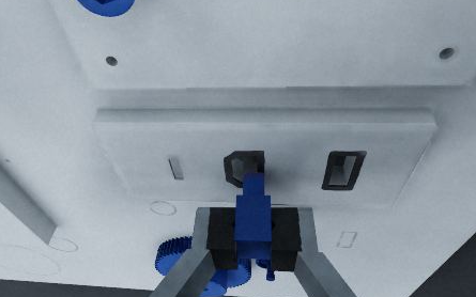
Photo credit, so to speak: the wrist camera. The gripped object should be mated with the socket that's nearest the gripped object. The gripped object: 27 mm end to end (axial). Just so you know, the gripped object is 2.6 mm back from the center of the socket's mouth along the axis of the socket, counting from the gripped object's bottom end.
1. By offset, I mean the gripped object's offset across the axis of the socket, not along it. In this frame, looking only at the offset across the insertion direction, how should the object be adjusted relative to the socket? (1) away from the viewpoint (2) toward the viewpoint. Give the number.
2
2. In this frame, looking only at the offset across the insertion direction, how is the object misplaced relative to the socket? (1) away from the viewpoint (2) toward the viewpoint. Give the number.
1
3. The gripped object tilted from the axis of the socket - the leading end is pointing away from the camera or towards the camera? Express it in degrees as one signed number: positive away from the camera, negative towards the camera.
-7
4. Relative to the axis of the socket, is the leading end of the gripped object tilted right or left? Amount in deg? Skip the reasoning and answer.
left, 1°
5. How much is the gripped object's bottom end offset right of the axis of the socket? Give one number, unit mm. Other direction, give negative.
4.0
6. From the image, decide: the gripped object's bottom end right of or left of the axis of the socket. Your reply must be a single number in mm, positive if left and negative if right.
-4.0
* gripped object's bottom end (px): (254, 183)
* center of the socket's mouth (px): (244, 170)
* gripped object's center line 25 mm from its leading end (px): (253, 245)
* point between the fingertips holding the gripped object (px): (254, 211)
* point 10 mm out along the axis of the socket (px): (243, 191)
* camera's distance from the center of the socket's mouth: 13.0 cm
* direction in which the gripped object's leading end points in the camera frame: [0.07, -0.83, 0.56]
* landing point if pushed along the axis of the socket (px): (254, 177)
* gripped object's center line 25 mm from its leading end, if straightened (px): (252, 242)
